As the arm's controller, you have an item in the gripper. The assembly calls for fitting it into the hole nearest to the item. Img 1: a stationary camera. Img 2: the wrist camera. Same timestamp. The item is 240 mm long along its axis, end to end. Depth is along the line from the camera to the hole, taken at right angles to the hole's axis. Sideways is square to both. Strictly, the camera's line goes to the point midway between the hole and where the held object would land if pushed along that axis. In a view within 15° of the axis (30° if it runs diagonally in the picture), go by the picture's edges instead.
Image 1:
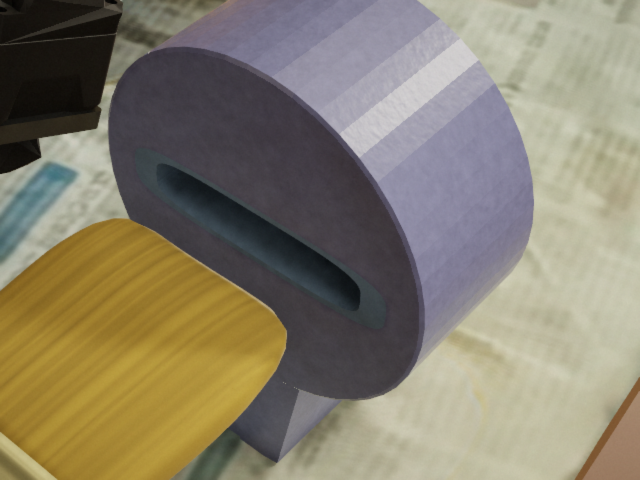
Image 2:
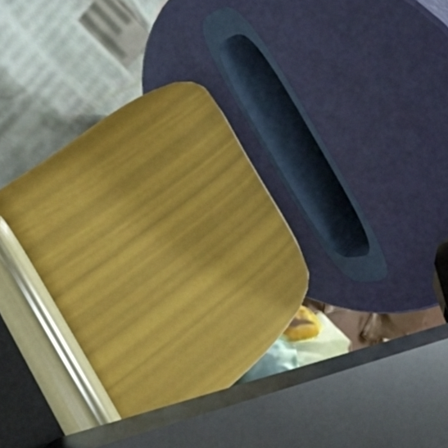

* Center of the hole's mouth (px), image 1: [254, 235]
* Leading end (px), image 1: [211, 269]
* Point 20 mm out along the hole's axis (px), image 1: [193, 283]
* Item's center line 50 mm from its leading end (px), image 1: [39, 414]
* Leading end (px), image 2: [258, 178]
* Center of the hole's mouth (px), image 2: [293, 148]
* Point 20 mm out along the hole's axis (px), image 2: [244, 191]
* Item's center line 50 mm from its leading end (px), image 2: [94, 300]
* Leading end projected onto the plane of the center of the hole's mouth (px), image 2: [292, 148]
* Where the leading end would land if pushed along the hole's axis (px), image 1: [253, 235]
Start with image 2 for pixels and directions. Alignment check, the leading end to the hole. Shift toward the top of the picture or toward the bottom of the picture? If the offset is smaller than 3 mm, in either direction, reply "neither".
neither
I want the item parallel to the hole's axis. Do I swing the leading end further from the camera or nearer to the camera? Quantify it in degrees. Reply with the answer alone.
Further, 4°
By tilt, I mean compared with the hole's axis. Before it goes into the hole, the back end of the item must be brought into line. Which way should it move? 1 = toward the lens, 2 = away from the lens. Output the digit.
1
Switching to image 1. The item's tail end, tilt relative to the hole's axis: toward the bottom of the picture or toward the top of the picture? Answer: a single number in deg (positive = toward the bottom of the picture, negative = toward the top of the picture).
+1
